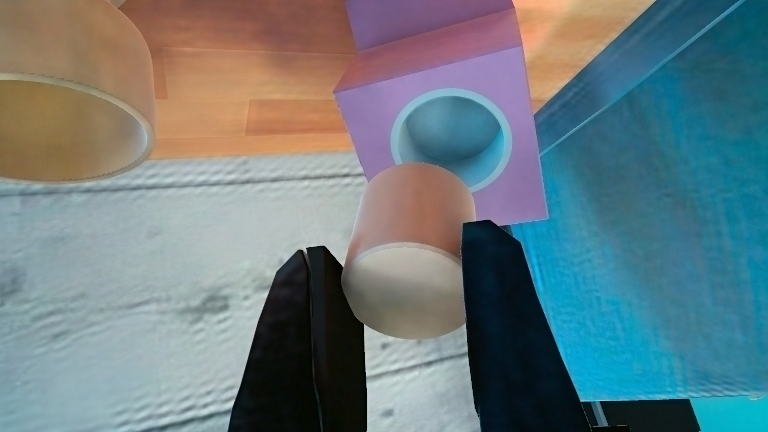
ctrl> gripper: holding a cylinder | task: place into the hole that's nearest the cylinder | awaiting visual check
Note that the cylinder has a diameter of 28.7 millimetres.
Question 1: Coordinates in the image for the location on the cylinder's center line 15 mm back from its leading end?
[413, 251]
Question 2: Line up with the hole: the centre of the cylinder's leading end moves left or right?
Right
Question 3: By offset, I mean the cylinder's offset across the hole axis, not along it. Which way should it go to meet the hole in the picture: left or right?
Right
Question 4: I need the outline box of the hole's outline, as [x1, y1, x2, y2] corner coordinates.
[397, 95, 504, 190]
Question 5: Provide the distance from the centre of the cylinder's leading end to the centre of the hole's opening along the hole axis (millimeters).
23.9
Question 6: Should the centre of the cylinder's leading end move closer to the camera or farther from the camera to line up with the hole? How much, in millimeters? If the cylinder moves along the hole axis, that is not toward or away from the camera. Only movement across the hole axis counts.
6.4 mm closer
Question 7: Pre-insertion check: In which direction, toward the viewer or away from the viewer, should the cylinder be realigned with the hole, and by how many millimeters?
Toward the viewer, 6.4 mm
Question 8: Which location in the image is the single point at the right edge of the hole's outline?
[503, 153]
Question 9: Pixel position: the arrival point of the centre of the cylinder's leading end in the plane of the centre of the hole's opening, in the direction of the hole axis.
[425, 162]
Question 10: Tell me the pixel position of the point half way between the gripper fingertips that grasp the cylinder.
[408, 259]
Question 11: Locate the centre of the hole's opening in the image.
[449, 146]
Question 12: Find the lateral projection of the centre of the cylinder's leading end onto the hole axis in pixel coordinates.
[444, 193]
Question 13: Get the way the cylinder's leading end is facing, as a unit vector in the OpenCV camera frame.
[0.11, -0.61, 0.79]
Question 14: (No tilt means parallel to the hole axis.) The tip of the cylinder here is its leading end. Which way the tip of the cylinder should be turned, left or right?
It should be turned to the right.
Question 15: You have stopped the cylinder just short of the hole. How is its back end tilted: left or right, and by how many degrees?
Right, 3.1°
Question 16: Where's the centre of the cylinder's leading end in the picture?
[416, 211]
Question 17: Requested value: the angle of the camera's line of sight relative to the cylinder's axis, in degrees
37.1
